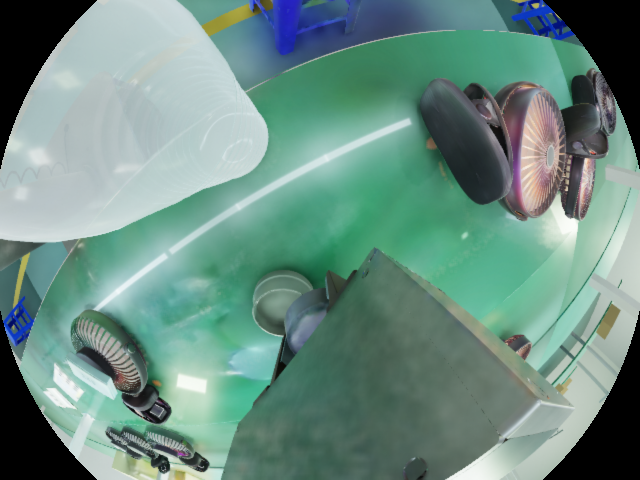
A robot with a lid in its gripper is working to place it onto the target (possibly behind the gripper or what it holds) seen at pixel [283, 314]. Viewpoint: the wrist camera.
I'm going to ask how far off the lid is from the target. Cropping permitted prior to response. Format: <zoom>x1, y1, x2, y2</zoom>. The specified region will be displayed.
<zoom>230, 210, 430, 410</zoom>
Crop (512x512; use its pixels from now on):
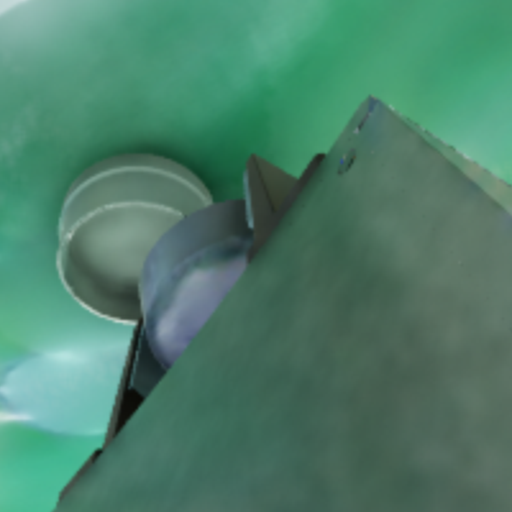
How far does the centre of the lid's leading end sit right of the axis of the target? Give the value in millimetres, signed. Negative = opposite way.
32.8
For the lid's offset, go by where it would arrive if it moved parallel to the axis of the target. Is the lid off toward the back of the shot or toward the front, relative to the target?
Toward the front
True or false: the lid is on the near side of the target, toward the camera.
True
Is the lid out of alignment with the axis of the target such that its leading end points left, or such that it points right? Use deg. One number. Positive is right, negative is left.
-6
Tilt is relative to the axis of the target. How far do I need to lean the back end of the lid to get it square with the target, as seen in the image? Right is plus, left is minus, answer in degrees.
-6°
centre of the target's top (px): (137, 267)
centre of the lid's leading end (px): (236, 281)
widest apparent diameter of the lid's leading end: 193 px
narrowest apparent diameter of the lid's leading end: 144 px
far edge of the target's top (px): (146, 324)
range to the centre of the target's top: 21.1 cm
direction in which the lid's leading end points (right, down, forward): [-0.23, -0.31, 0.92]
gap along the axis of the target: 22.4 mm
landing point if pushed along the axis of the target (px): (228, 240)
